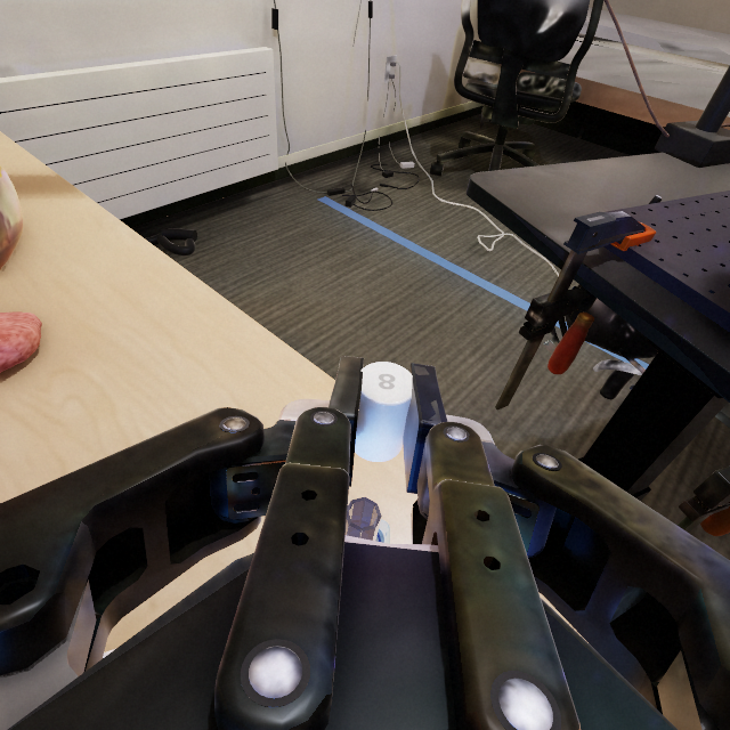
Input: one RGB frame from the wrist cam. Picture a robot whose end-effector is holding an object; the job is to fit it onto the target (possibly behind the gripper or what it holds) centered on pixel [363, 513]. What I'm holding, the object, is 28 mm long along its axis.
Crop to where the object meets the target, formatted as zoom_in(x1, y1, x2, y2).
zoom_in(260, 360, 480, 580)
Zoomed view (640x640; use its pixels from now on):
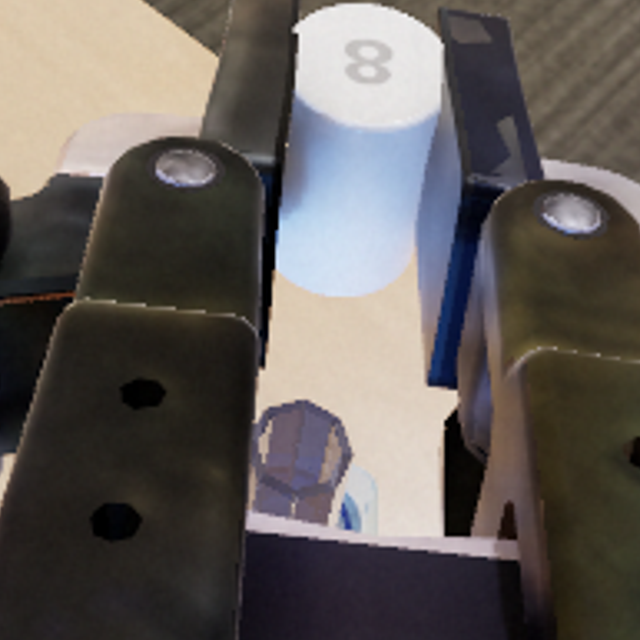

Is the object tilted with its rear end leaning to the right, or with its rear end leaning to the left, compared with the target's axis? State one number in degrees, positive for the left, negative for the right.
0

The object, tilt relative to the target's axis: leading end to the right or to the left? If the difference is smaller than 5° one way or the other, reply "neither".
neither

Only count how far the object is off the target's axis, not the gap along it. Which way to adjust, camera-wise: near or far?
Near.

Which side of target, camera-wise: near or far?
Far.
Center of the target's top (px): [299, 447]
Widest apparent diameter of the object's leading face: 159 px
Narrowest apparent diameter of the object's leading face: 128 px
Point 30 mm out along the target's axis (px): [323, 317]
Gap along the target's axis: 33.4 mm
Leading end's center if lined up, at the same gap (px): [326, 300]
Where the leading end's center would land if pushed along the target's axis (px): [309, 381]
